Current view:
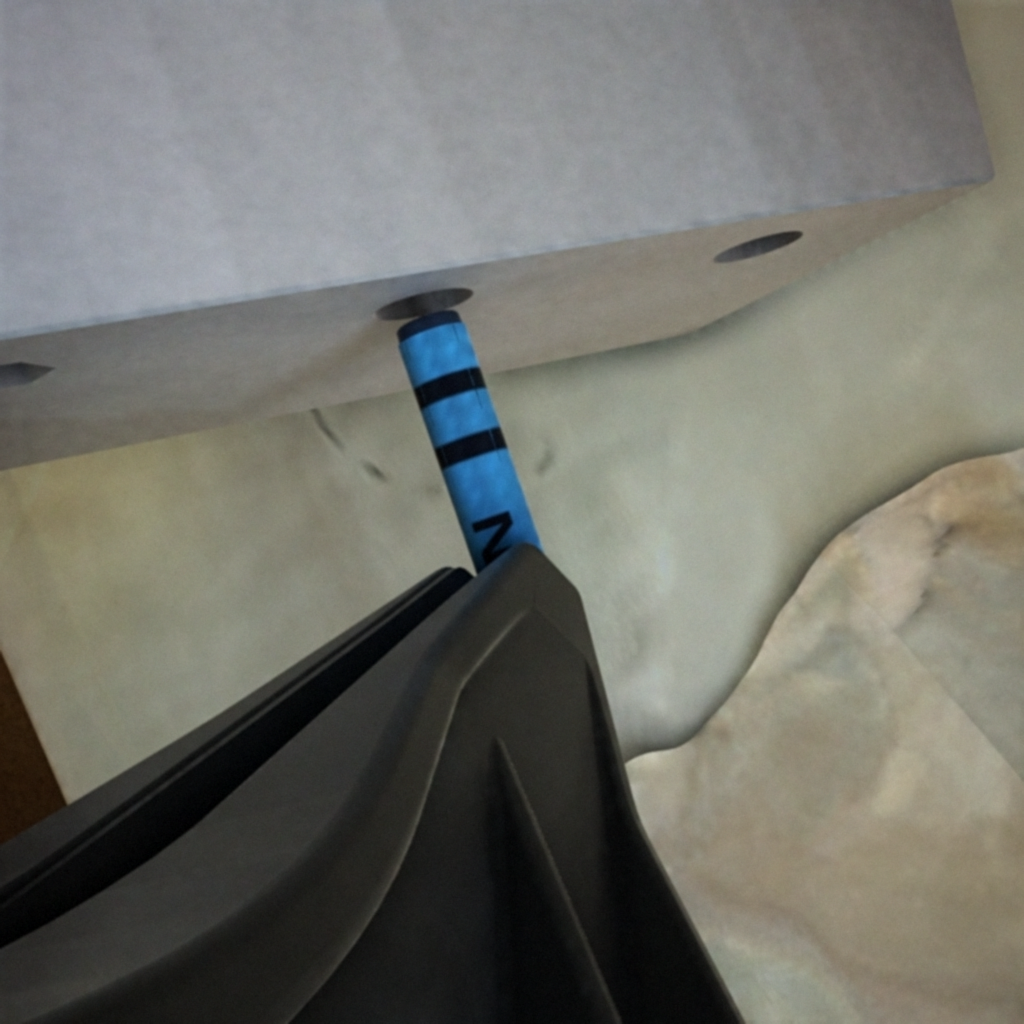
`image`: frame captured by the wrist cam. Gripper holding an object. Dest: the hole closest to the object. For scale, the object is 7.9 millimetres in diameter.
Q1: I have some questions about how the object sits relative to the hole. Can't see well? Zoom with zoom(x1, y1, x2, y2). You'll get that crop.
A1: zoom(240, 240, 640, 640)
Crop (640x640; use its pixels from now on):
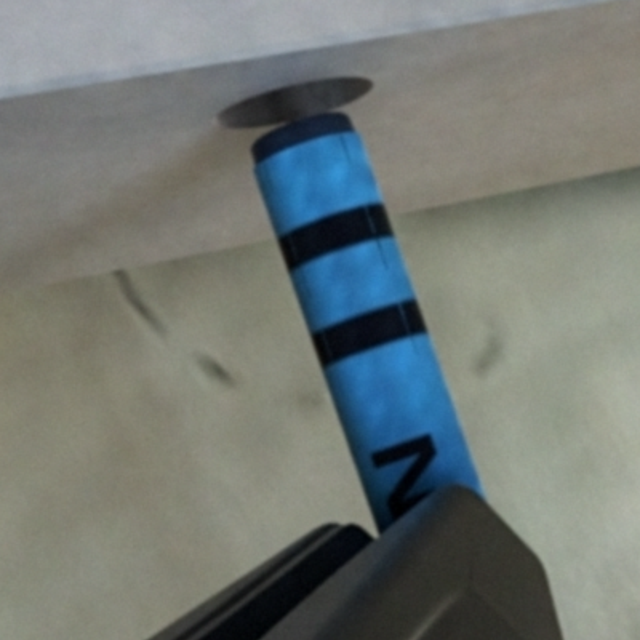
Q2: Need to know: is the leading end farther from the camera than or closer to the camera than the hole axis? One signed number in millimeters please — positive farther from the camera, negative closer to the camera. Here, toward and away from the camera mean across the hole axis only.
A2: -1
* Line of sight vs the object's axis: 79 deg
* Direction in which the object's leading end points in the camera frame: [-0.33, -0.94, 0.01]
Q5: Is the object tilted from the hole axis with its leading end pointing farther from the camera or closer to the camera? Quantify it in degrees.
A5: 0 deg
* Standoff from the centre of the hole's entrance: 2 mm
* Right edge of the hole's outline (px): (374, 84)
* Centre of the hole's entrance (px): (293, 103)
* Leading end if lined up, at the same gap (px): (300, 129)
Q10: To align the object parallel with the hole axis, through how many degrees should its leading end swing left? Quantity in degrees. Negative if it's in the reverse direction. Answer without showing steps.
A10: -5
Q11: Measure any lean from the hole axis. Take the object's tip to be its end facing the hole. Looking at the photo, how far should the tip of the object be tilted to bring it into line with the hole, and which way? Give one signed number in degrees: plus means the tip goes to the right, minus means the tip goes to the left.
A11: 5°
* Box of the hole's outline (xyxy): [212, 77, 373, 128]
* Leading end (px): (298, 128)
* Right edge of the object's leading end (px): (348, 111)
